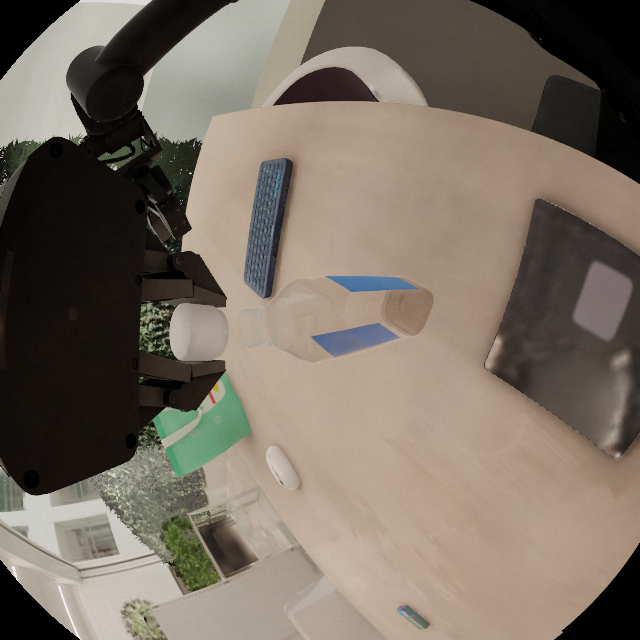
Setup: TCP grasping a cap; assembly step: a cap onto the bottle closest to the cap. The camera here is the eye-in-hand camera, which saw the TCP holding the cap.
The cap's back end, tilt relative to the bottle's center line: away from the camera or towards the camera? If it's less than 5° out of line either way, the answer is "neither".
Towards
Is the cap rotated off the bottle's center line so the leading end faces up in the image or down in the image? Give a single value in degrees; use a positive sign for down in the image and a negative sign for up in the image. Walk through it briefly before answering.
Leading end at (215, 333)
20 mm back along its center line: (186, 331)
If it were straight, that would be at (183, 338)
The difference has a component of 5.8 px up in the image
At about 1.79 px/mm, that's 5.8 / 1.79 = 3.2 mm
Its back end leans asin(3.2 / 20) = 9° that way, so its leading end points down in the image
Answer: 9
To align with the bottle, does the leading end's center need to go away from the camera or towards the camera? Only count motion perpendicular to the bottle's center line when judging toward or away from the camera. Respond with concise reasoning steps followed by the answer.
Leading end at (215, 333), bottle at (246, 328)
Gap along the axis ≈ 24.5 mm
Pushed straight on, it lands at (251, 328)
Its miss has a component of 5.2 px towards the camera
Scale that way ≈ 0.65 px/mm
Offset = 5.2 / 0.65 = 8.0 mm
Answer: Away
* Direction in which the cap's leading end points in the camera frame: [0.60, 0.07, 0.80]
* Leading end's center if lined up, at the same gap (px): (211, 333)
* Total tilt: 17°
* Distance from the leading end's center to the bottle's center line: 8.0 mm
